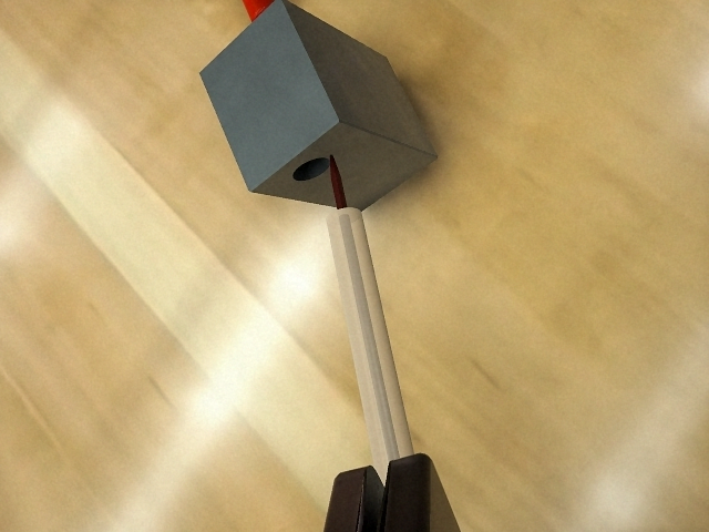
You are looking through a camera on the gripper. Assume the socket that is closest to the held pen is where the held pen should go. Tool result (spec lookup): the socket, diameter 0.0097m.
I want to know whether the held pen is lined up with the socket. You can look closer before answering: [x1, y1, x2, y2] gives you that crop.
[220, 60, 430, 270]
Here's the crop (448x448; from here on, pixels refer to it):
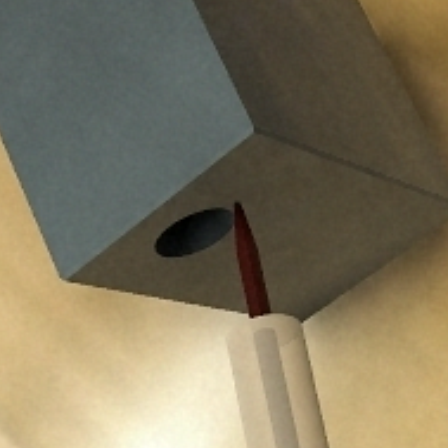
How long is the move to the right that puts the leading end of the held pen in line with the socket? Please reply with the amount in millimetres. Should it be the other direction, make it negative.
-5.5
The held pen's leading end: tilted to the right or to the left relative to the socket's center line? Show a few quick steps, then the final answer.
Leading end at (237, 203)
20 mm back along its center line: (271, 367)
If it were straight, that would be at (312, 363)
The difference has a component of 39.3 px to the left
At about 9.74 px/mm, that's 39.3 / 9.74 = 4.0 mm
Its tail end leans asin(4.0 / 20) = 12° that way, so its leading end points to the right
Answer: Right
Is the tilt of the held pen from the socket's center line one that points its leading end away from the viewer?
Yes
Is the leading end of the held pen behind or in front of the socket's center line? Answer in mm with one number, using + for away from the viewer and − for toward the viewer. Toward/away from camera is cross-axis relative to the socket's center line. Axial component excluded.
-5.1
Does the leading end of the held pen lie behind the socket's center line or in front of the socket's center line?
In front
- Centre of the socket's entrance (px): (195, 233)
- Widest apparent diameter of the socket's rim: 87 px
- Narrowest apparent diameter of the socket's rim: 37 px
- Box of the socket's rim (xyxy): [154, 208, 235, 257]
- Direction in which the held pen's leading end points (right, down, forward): [-0.19, -0.90, 0.39]
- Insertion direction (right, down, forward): [-0.40, -0.87, 0.28]
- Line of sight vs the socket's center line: 65°
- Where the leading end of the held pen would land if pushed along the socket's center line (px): (232, 193)
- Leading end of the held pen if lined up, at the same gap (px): (199, 243)
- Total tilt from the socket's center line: 14°
